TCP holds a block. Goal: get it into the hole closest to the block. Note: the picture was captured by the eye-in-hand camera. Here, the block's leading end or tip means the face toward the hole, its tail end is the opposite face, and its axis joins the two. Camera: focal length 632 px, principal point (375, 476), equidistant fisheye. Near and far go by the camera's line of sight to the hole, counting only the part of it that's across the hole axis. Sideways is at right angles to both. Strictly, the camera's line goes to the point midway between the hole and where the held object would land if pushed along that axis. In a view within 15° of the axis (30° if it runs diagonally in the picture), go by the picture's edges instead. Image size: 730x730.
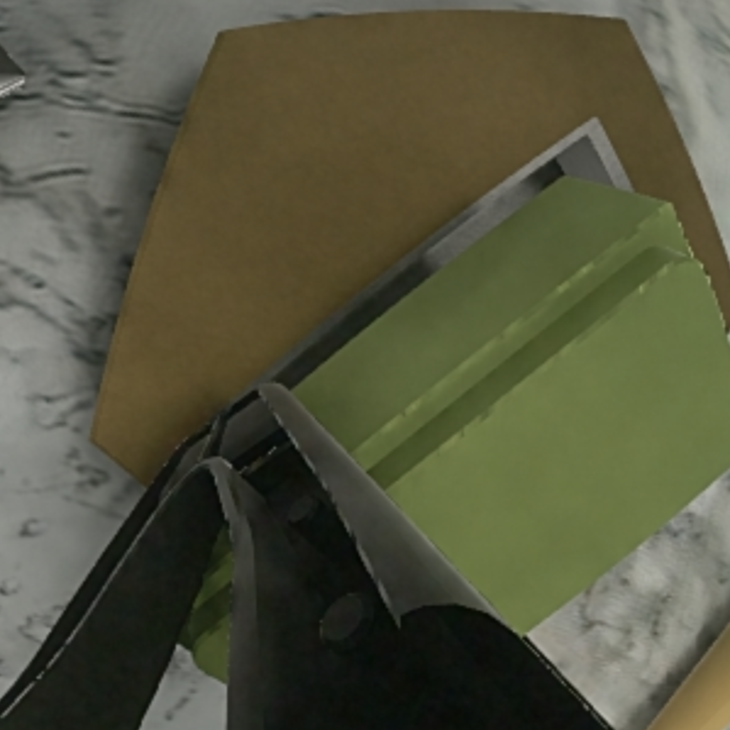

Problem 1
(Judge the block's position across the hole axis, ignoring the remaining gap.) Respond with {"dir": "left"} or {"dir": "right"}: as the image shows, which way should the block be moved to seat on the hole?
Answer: {"dir": "right"}
